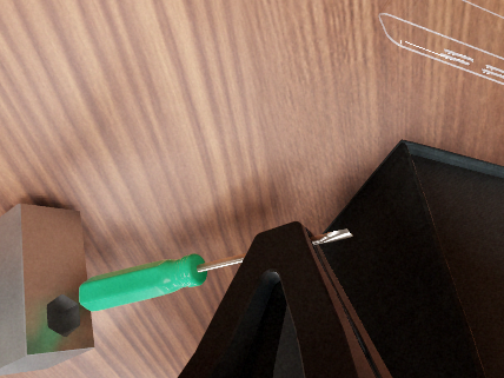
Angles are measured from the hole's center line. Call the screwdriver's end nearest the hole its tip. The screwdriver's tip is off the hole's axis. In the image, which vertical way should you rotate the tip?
Down
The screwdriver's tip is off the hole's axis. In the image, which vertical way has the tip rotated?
Up
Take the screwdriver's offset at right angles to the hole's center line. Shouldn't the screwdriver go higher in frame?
No
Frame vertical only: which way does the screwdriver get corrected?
Toward the bottom
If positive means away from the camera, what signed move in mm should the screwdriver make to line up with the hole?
-8 mm
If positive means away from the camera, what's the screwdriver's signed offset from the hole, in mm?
+8 mm
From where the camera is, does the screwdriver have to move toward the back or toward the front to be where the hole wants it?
front
